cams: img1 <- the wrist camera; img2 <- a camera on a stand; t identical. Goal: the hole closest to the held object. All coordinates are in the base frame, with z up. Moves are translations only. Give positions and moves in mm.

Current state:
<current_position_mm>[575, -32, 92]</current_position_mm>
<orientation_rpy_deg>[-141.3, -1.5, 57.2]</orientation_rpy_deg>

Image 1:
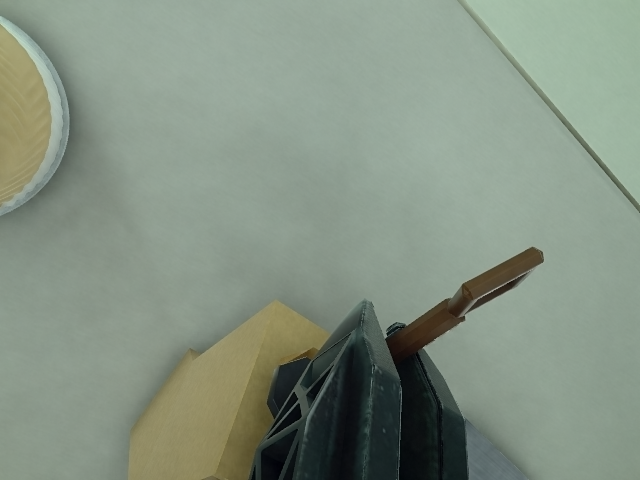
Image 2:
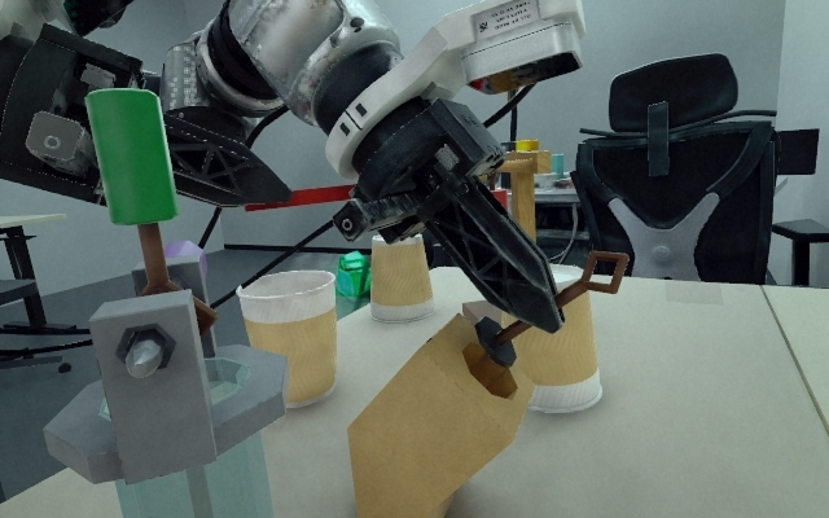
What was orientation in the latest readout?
[-141.3, -1.5, 57.2]
